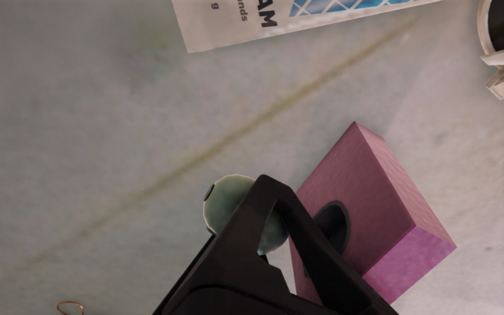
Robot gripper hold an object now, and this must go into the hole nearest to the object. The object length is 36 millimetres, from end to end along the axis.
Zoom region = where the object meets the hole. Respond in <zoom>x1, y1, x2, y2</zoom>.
<zoom>150, 65, 400, 315</zoom>
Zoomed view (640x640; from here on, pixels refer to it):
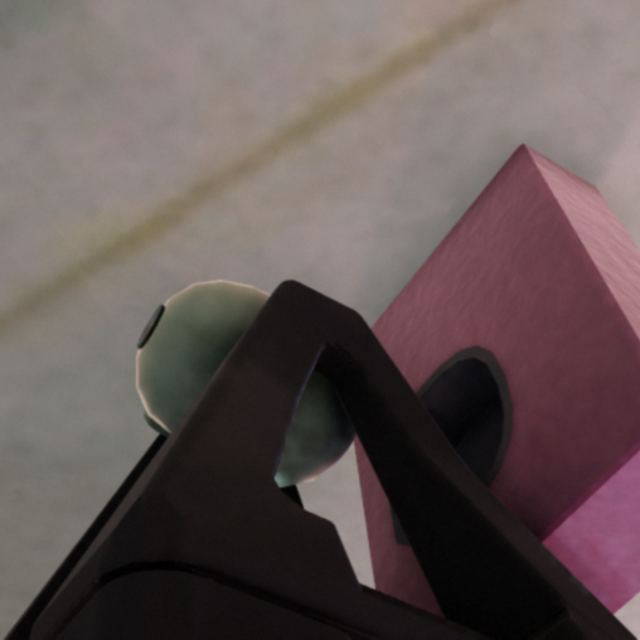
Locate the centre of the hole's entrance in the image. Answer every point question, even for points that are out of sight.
(442, 444)
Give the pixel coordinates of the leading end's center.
(346, 437)
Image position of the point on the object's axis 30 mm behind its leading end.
(183, 345)
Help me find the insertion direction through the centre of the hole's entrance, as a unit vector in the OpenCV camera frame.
[0.85, 0.44, 0.28]
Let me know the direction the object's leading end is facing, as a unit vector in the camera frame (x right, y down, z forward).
[0.85, 0.51, 0.16]
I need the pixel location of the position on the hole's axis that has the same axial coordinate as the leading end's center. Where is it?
(377, 413)
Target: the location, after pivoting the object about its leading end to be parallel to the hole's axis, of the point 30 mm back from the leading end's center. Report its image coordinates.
(180, 360)
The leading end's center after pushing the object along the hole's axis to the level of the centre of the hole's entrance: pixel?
(410, 467)
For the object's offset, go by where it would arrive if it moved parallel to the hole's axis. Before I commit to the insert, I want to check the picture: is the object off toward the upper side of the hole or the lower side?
It's off toward the lower side in the picture.
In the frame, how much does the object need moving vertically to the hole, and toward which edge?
5.4 mm, toward the top edge
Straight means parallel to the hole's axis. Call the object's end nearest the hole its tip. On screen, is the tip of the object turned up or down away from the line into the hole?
down
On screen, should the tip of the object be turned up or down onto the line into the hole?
up
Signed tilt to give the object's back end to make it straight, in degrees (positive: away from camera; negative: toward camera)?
-6°
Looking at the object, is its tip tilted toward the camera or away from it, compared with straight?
toward
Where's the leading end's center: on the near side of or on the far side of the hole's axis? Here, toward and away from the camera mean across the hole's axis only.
far side
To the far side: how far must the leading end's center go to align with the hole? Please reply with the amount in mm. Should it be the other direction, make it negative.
-6.2
